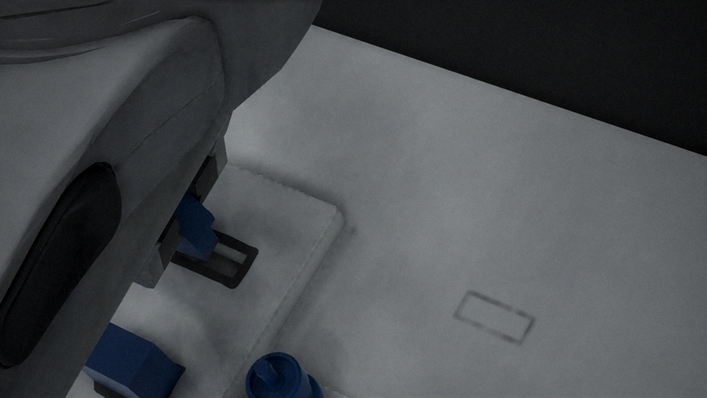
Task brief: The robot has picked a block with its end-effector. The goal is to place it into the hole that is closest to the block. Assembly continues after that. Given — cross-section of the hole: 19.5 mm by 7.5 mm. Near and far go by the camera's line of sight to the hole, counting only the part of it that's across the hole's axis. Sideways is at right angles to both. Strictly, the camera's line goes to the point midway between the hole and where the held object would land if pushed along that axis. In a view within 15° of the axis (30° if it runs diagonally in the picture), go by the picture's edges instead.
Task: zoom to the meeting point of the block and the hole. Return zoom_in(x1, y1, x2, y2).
zoom_in(110, 140, 290, 320)
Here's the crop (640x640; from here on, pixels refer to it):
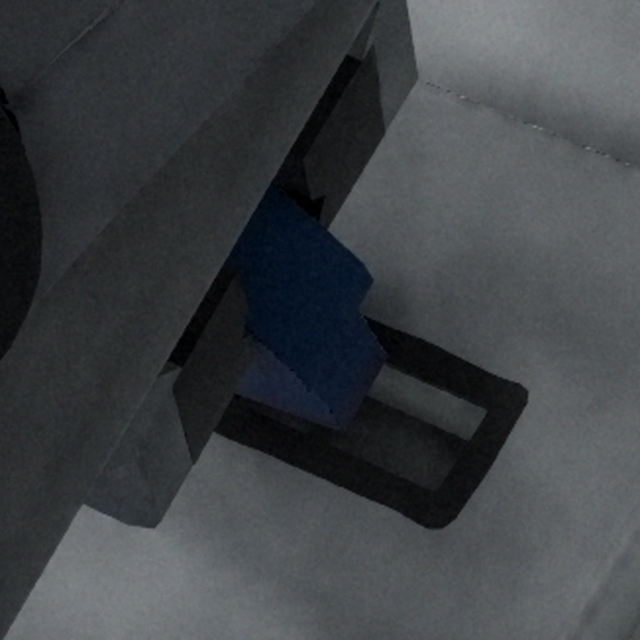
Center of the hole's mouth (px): [359, 403]
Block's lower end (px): [258, 355]
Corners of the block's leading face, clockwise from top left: [173, 280], [388, 356], [345, 433], [129, 355]
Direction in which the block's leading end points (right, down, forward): [0.21, 0.49, 0.85]
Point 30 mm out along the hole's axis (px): [192, 200]
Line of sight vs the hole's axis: 36 deg
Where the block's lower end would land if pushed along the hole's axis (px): [278, 380]

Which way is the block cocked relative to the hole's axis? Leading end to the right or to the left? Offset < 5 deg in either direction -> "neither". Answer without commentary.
neither

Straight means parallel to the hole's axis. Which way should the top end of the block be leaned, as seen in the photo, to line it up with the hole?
Left

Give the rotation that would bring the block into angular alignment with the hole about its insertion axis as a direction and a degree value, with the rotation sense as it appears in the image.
clockwise 5 deg

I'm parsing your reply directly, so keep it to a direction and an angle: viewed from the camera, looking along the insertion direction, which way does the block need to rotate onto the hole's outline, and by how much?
clockwise 5°

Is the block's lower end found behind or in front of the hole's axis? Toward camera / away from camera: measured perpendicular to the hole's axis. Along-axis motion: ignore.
Behind

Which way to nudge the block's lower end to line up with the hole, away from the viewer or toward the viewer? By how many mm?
6.3 mm toward

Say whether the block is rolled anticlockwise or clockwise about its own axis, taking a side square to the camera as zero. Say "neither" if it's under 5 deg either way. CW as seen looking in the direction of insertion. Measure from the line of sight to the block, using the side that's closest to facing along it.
Anticlockwise

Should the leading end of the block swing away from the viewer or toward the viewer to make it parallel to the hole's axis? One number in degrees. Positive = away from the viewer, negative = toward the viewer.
-3

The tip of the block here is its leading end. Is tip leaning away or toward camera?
away
